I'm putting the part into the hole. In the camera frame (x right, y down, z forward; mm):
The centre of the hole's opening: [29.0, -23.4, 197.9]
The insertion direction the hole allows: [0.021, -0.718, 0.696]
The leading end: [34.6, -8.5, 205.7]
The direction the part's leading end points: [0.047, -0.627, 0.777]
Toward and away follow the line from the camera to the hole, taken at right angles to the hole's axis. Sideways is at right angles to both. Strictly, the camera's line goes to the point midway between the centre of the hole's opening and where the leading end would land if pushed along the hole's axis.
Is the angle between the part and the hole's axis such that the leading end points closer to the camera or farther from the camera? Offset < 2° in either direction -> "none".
Farther
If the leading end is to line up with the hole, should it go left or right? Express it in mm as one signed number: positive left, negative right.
+2.2
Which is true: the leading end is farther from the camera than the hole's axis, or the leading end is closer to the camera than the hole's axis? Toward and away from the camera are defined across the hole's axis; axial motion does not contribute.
Farther
